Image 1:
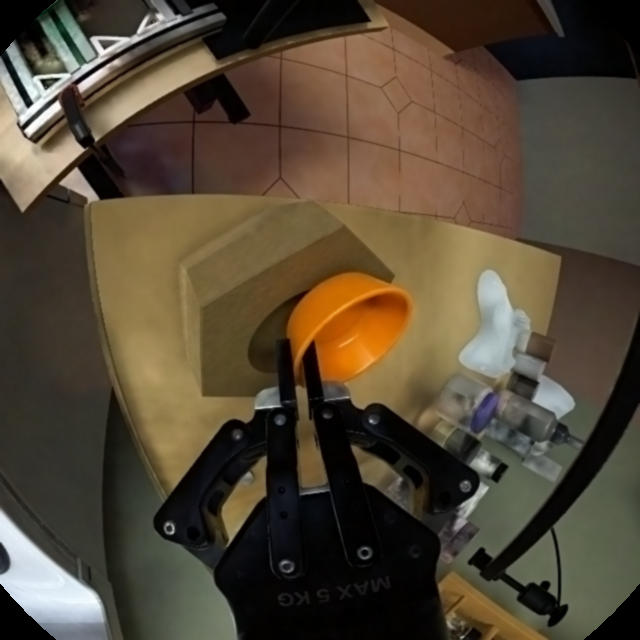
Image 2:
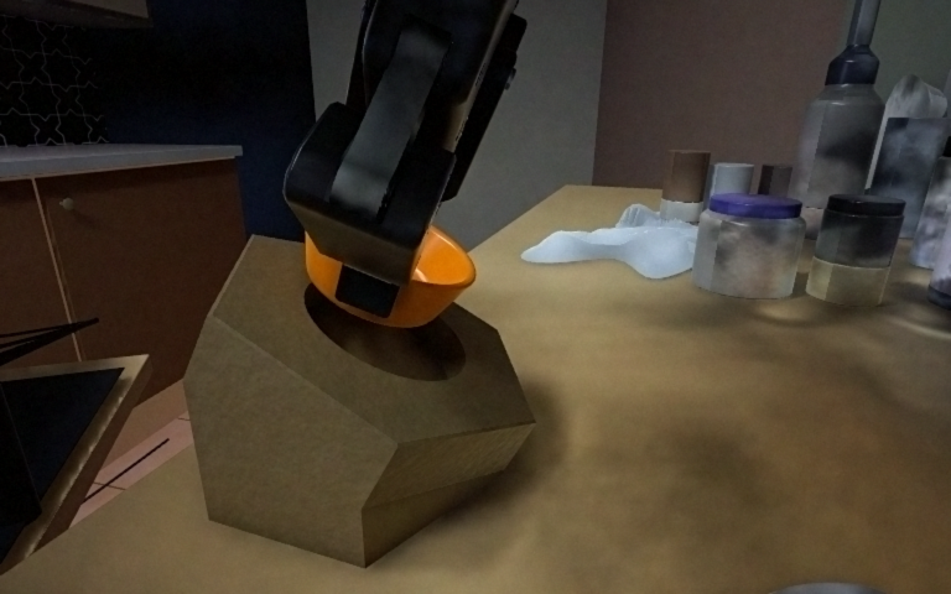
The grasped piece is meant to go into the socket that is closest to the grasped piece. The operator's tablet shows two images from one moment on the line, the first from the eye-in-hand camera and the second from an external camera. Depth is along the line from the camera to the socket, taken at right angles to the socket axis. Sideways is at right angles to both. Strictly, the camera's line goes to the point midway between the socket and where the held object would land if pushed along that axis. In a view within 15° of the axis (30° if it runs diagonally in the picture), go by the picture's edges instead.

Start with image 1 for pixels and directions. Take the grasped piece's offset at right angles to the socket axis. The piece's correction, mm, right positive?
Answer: -21.6 mm

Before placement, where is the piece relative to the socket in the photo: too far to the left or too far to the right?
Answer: It's too far to the right.

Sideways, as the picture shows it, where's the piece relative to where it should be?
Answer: Too far right

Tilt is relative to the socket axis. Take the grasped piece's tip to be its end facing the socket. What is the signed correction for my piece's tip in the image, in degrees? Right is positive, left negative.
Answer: -2°

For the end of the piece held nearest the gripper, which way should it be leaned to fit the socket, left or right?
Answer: right

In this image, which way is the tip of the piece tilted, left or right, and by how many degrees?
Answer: Right, 2 degrees

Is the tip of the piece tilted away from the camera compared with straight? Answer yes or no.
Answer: yes

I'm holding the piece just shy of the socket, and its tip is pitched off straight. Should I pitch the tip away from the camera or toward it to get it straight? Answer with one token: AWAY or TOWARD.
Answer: TOWARD

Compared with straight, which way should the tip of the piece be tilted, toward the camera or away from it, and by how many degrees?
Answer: Toward the camera, 3°

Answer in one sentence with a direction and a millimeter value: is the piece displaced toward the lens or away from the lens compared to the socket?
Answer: It is displaced 4.5 mm toward the lens.

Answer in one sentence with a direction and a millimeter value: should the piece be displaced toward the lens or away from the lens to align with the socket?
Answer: It should be displaced 4.5 mm away from the lens.
